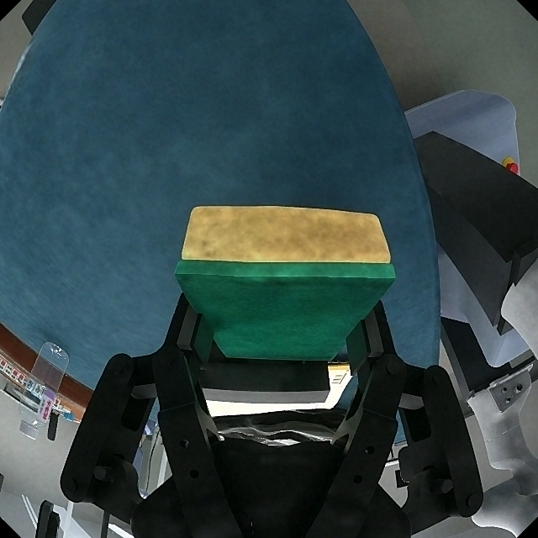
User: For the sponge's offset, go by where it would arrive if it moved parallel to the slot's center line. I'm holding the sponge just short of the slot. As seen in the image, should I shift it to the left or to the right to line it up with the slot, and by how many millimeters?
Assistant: To the left, 19 mm

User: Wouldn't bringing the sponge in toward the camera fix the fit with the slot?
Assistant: No

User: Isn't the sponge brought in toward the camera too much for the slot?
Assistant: Yes

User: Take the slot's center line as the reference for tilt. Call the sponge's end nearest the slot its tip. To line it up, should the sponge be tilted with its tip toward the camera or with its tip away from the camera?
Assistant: Tilt it 16° with its tip toward the camera.
